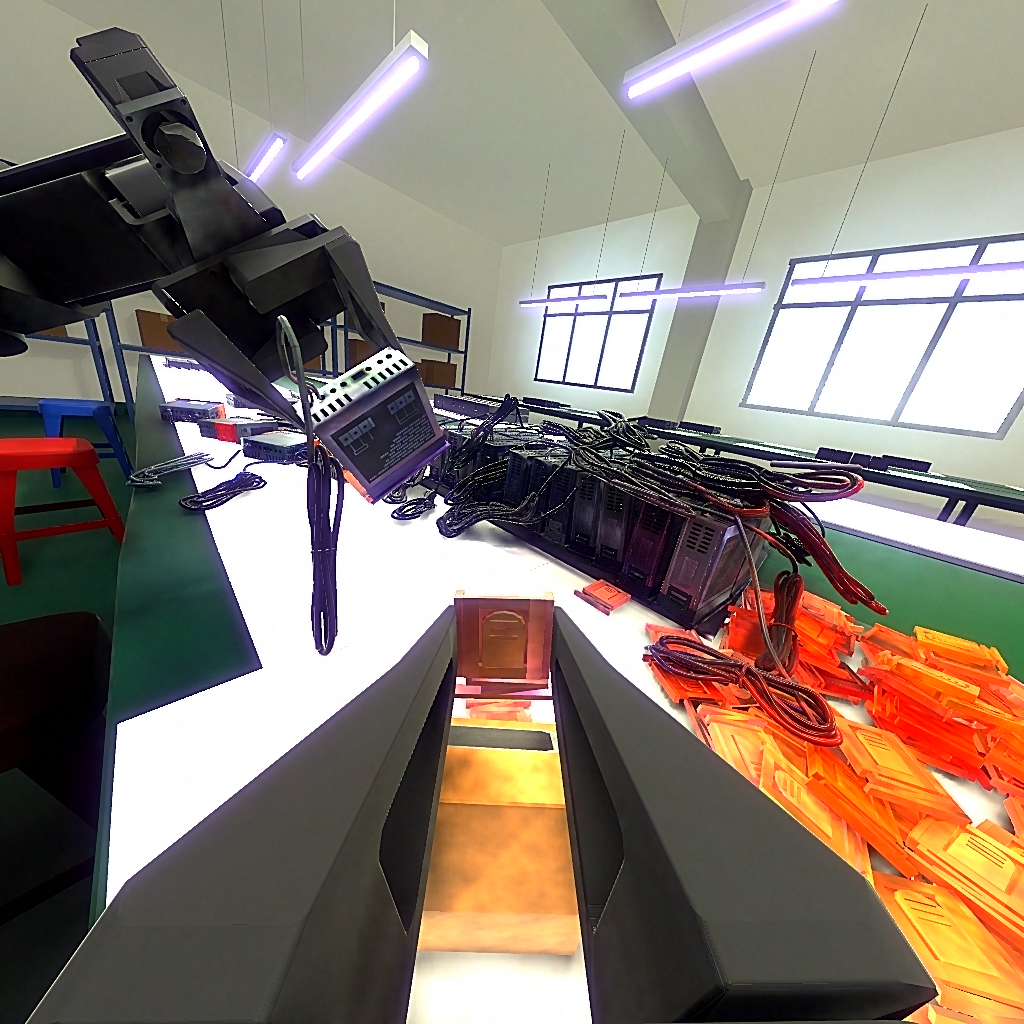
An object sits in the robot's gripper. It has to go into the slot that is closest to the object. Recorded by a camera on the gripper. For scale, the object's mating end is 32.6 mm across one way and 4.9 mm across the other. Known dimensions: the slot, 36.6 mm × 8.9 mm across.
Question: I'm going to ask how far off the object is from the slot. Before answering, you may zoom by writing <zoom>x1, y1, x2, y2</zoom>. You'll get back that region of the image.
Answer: <zoom>410, 520, 660, 770</zoom>
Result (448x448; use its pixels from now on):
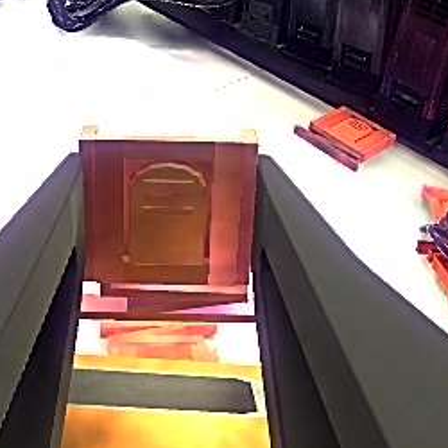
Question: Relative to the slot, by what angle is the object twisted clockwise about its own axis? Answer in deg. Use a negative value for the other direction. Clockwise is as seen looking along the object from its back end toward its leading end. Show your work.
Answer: Across its leading end, its midline runs from [73, 310] to [256, 314]
Matched to the slot, that would run from [73, 313] to [255, 311]
So it's rolled about 2° clockwise
Answer: 2
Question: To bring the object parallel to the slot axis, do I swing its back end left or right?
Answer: right
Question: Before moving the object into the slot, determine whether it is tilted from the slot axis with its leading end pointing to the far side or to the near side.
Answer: far side
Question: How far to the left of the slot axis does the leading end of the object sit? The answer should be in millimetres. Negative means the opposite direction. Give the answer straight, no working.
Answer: -0.4
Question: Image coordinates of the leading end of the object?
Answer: [165, 312]
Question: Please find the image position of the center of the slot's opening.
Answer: [154, 390]
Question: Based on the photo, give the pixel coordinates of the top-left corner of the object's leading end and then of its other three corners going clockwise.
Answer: [75, 301], [254, 305], [257, 323], [71, 320]
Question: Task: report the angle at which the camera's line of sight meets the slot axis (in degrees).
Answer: 54°
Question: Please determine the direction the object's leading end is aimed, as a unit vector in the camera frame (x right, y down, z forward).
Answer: [-0.03, 0.96, 0.29]
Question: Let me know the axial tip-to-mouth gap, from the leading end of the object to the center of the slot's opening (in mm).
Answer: 14.6 mm
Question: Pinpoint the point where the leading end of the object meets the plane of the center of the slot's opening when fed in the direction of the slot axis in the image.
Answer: [156, 391]
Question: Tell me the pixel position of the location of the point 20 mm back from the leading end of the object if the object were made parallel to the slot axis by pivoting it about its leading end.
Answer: [177, 203]
